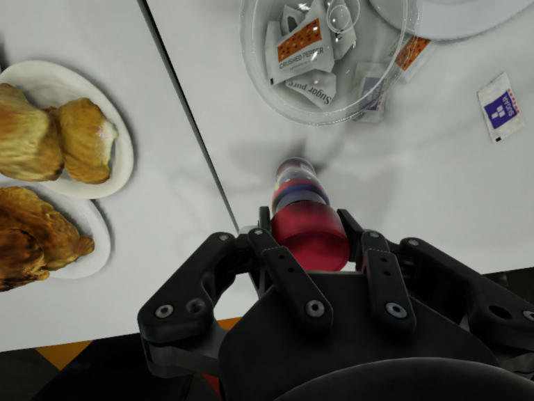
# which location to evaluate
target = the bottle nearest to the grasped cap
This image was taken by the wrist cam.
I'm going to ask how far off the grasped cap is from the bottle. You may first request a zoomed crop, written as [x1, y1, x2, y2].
[240, 180, 370, 310]
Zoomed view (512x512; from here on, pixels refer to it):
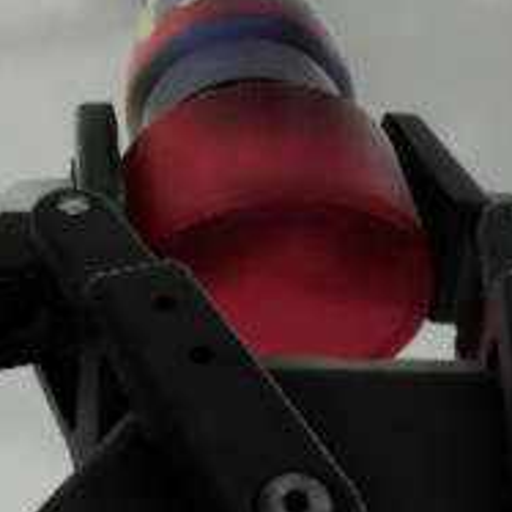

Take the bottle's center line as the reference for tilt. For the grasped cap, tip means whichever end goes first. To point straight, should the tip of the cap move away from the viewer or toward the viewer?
away

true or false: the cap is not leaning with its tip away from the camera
true

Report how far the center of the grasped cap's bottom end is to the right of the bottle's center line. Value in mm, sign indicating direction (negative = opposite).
-0.1

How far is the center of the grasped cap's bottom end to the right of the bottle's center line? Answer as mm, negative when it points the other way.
-0.1

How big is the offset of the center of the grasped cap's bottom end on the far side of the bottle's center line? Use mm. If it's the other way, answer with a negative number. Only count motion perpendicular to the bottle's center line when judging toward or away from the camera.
-0.4
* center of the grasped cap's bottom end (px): (251, 193)
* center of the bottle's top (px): (249, 177)
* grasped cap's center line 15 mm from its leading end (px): (262, 255)
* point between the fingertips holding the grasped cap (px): (243, 146)
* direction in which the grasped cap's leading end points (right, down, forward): [0.01, -0.59, 0.80]
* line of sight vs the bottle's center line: 32°
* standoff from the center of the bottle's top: 6.1 mm
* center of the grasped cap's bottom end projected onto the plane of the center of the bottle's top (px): (248, 175)
